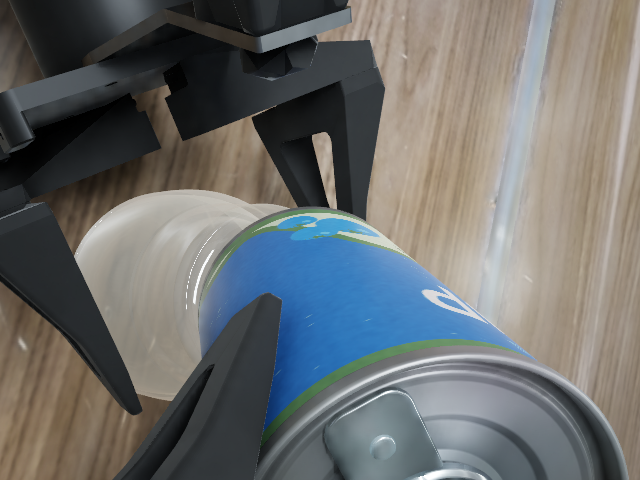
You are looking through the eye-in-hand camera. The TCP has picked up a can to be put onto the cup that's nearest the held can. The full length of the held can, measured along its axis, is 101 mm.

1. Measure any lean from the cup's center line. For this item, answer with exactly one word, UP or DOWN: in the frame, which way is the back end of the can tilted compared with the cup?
DOWN
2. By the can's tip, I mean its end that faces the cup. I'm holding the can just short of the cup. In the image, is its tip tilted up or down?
Up
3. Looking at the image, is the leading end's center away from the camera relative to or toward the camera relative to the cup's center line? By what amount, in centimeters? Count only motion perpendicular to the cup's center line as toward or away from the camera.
Away, 0.44 cm
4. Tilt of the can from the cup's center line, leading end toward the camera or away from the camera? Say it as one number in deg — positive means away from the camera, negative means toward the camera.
15
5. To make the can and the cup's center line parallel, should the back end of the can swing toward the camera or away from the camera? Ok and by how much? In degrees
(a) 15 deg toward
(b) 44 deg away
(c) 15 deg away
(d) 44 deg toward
c
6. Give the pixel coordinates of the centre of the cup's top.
(271, 299)
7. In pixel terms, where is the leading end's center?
(307, 311)
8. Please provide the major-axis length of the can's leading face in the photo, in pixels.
216 px
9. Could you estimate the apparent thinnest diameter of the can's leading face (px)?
197 px
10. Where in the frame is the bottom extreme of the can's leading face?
(291, 409)
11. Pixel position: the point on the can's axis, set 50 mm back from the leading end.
(350, 391)
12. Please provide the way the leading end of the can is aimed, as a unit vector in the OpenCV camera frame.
[-0.21, -0.26, 0.94]
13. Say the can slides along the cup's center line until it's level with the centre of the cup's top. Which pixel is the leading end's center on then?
(283, 309)
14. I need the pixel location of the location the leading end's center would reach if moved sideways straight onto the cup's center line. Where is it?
(295, 300)
